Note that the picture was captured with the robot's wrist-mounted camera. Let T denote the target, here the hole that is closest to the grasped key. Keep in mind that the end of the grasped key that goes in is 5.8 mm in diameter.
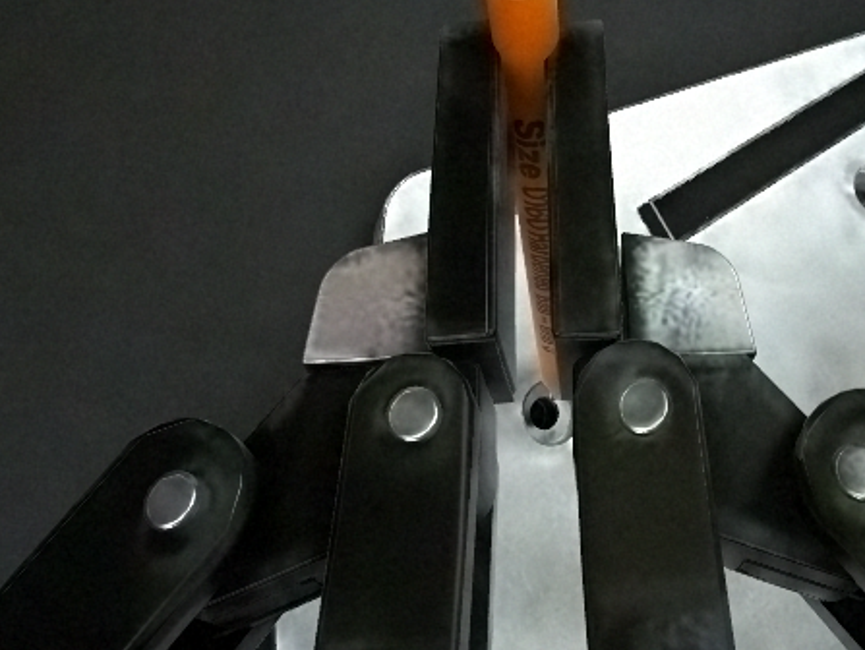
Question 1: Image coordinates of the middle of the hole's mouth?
(551, 412)

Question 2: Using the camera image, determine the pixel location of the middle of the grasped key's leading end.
(561, 390)

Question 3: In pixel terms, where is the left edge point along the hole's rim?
(524, 411)

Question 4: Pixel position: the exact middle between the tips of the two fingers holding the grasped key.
(530, 67)

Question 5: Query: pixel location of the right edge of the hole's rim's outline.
(578, 412)

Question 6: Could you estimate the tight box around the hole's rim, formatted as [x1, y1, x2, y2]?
[524, 382, 578, 443]

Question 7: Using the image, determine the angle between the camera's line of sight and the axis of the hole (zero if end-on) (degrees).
14°

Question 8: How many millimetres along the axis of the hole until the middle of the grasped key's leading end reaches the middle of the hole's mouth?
Can't tell exactly from nearly end-on: probably 0 to 23 mm. A look from the side would settle it.

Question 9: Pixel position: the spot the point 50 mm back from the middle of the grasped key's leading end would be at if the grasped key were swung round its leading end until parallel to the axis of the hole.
(633, 373)

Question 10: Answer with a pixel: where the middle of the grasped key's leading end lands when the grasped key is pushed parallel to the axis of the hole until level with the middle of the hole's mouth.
(557, 391)

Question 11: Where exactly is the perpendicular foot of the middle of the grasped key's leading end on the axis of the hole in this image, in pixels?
(554, 411)

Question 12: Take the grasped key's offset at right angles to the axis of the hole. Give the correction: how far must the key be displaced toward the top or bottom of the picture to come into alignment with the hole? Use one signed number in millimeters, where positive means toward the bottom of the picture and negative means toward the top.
+4.1 mm

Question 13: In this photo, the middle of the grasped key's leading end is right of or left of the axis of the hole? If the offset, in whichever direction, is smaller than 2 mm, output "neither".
neither

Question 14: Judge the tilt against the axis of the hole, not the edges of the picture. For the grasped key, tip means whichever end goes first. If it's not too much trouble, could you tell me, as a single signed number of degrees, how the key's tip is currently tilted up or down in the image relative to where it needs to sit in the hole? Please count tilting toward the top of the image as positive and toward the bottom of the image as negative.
-14°

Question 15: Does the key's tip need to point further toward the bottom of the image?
No

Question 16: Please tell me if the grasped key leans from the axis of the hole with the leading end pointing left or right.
right

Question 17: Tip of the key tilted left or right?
Right
